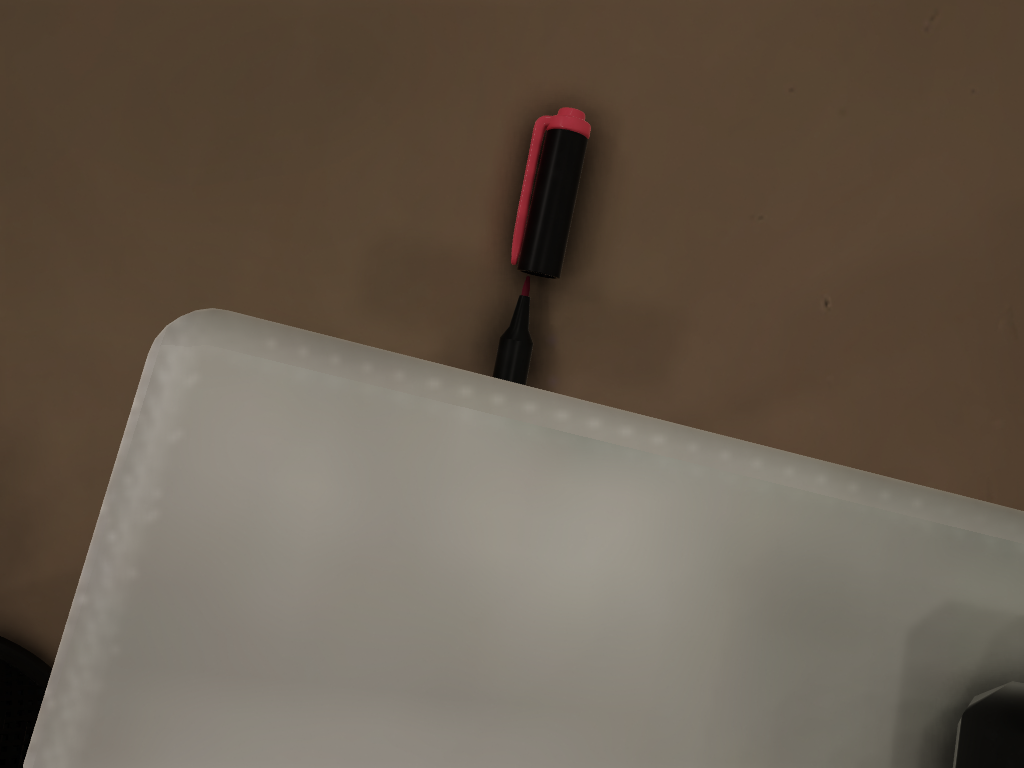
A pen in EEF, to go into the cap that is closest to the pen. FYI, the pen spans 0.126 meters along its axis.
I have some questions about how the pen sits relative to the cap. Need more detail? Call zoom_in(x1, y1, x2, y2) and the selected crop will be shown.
zoom_in(470, 230, 630, 390)
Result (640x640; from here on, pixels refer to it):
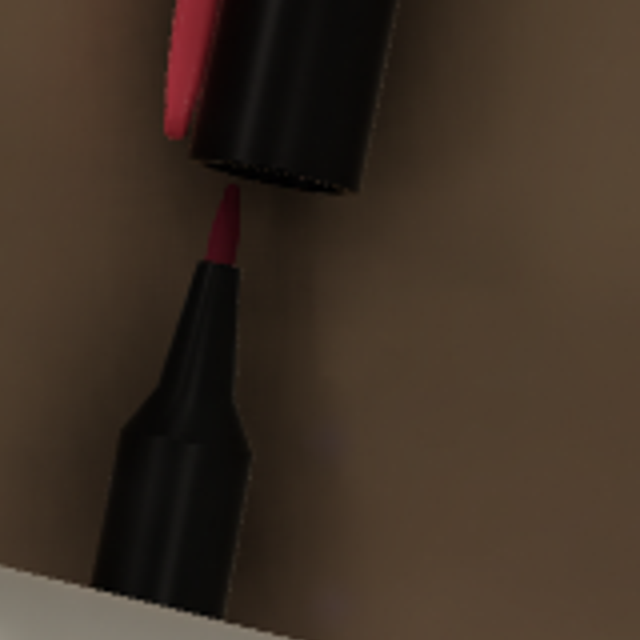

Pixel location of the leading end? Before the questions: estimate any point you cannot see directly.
(234, 182)

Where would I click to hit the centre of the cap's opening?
(273, 178)

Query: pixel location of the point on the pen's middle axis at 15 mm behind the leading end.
(189, 428)

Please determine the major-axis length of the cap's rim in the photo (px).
146

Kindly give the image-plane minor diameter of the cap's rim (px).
12

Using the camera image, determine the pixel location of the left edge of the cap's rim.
(201, 163)

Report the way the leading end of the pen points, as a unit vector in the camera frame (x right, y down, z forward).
[0.18, -0.98, -0.05]

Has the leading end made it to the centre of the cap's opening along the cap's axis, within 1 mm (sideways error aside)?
yes

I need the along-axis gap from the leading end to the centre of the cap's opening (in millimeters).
0.6

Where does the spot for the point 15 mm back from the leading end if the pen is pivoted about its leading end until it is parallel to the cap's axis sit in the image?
(183, 427)

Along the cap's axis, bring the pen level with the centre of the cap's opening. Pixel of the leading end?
(236, 173)

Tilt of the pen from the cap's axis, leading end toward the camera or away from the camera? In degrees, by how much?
0°

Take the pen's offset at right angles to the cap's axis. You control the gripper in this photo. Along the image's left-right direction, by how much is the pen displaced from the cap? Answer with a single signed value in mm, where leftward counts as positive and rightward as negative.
+2.2 mm

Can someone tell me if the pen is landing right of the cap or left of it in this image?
It's landing left of it.

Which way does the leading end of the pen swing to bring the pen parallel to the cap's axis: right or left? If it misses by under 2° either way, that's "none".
none

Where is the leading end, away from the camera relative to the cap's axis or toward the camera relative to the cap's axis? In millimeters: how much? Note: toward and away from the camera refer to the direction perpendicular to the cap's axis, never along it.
Can't tell exactly from this view: somewhere between 2.0 mm toward and 11.0 mm away. A closer look or another angle would help.
